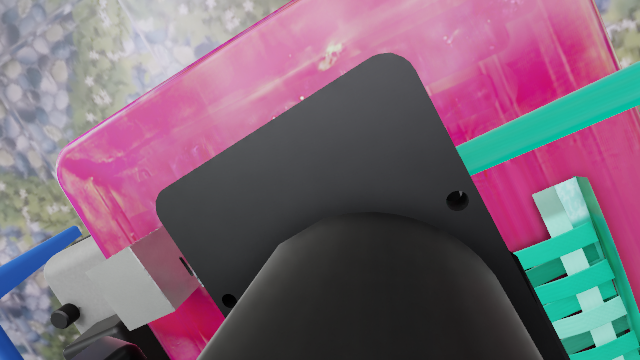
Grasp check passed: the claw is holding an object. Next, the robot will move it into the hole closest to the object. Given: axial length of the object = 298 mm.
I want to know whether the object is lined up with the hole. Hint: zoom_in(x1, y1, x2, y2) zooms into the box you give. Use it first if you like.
zoom_in(150, 240, 250, 340)
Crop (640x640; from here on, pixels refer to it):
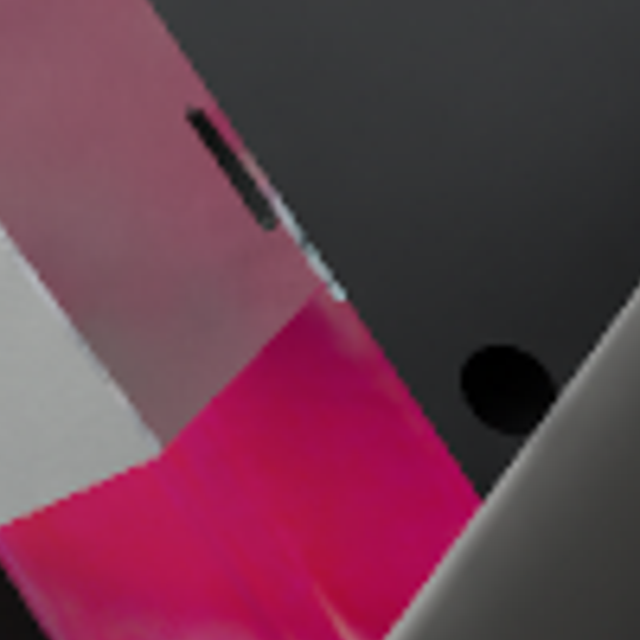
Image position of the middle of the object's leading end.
(298, 243)
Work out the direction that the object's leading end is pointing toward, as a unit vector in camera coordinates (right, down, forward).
[-0.81, 0.41, 0.42]
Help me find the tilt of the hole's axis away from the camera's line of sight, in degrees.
42.6
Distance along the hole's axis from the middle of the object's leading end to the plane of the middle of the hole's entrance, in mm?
7.0 mm
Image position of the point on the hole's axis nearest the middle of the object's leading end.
(272, 146)
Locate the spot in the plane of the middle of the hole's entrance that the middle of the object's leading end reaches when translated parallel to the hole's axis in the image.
(255, 264)
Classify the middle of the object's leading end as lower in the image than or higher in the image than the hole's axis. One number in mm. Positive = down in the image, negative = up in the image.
10.9
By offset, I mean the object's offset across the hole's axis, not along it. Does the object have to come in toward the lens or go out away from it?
out
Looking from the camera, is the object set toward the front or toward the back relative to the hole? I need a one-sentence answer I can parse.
It is set toward the front.
